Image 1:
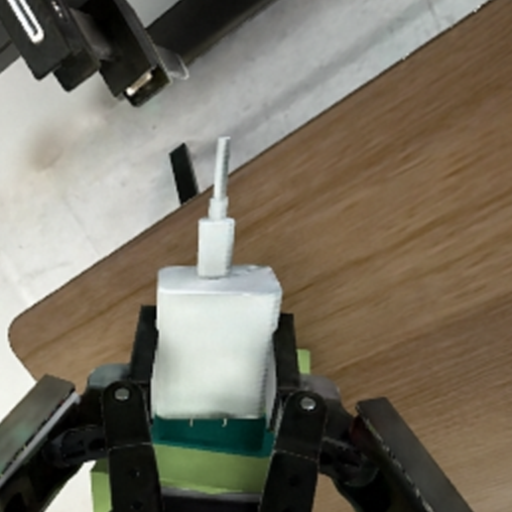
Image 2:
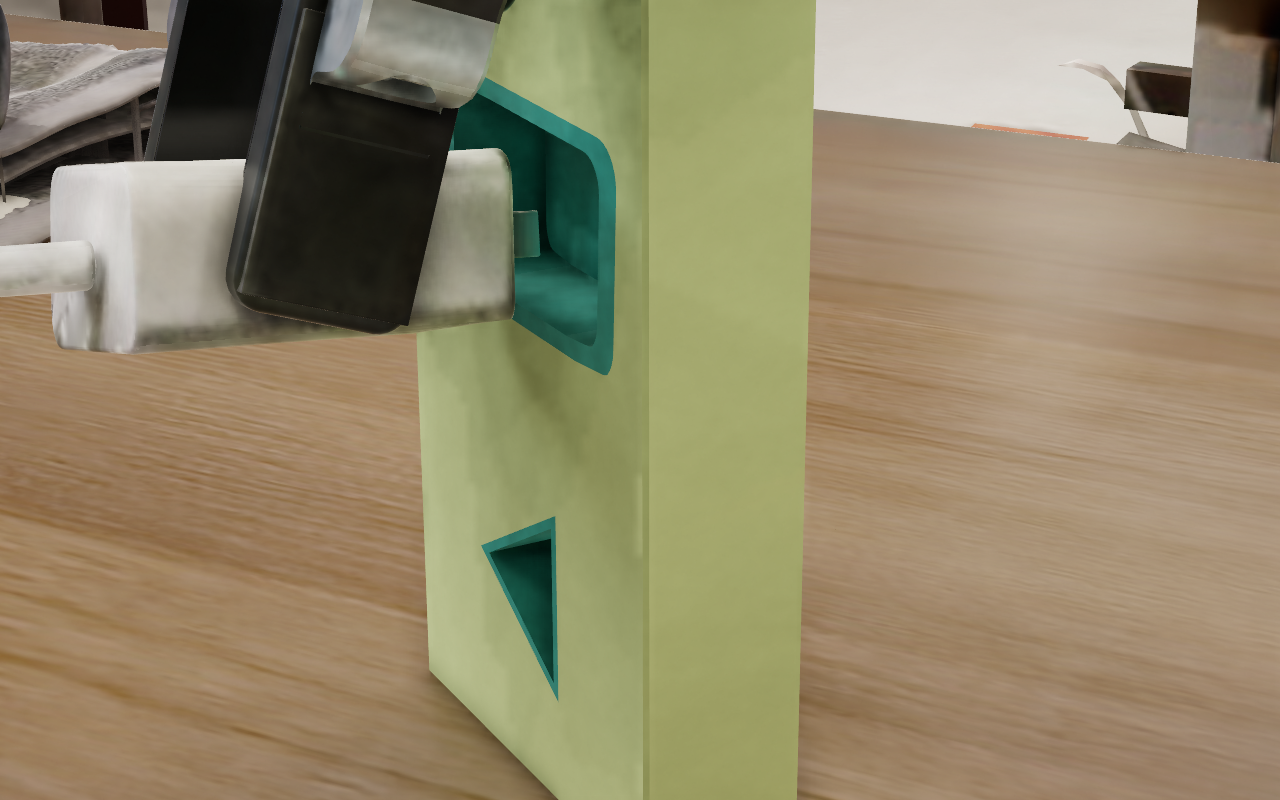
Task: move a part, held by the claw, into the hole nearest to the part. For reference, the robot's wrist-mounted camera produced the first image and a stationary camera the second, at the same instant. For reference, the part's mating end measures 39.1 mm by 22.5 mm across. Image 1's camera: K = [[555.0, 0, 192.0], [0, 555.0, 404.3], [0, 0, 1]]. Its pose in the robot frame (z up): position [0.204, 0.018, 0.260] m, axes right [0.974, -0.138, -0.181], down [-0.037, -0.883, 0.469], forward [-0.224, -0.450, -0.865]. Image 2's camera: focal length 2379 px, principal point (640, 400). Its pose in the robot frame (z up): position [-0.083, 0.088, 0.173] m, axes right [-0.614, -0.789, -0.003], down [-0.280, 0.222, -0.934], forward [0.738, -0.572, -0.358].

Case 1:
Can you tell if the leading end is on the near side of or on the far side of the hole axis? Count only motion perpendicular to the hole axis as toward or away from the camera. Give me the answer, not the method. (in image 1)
Far side

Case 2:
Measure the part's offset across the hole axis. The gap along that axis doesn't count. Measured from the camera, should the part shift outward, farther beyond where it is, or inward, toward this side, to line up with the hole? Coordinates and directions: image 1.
Inward

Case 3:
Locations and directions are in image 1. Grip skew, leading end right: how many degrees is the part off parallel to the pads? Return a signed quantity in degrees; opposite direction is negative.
1

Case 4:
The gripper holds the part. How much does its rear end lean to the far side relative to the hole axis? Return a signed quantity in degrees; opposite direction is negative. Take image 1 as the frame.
-5

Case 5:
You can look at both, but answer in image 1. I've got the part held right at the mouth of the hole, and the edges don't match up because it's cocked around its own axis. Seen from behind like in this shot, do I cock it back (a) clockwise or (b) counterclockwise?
a

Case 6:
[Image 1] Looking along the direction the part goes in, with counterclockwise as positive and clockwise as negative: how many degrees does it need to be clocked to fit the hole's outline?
-16°

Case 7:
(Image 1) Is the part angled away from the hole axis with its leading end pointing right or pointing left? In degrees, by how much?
Left, 1°

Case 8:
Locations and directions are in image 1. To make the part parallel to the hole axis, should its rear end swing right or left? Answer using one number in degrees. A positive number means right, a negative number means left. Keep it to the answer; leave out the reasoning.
-1

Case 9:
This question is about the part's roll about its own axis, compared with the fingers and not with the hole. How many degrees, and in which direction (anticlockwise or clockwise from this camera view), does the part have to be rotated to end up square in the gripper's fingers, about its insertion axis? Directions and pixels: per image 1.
8°, clockwise

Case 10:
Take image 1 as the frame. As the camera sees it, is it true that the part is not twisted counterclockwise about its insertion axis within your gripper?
No

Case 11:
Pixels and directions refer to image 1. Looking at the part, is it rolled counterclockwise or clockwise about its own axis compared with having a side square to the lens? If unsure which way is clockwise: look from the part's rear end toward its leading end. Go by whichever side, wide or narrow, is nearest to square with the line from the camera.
Counterclockwise
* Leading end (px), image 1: (207, 421)
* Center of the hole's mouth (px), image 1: (207, 427)
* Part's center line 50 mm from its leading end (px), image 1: (215, 297)
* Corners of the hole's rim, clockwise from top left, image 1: (159, 404), (266, 416), (261, 453), (141, 439)
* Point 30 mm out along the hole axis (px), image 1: (209, 353)
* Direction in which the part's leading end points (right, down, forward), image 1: [-0.04, 0.83, 0.56]
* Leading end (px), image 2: (518, 234)
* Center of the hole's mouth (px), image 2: (522, 214)
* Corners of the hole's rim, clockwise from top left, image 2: (451, 79), (597, 152), (599, 357), (457, 265)
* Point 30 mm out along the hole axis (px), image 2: (306, 247)
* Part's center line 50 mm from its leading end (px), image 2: (141, 254)
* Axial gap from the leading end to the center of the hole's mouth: 0.9 mm
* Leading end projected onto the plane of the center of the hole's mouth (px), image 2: (524, 233)
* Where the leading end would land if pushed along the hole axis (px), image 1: (207, 423)

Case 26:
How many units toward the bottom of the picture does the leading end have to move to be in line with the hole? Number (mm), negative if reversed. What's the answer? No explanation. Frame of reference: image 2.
-2.5

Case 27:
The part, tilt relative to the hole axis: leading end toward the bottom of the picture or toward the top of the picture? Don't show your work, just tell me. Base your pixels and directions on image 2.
Down
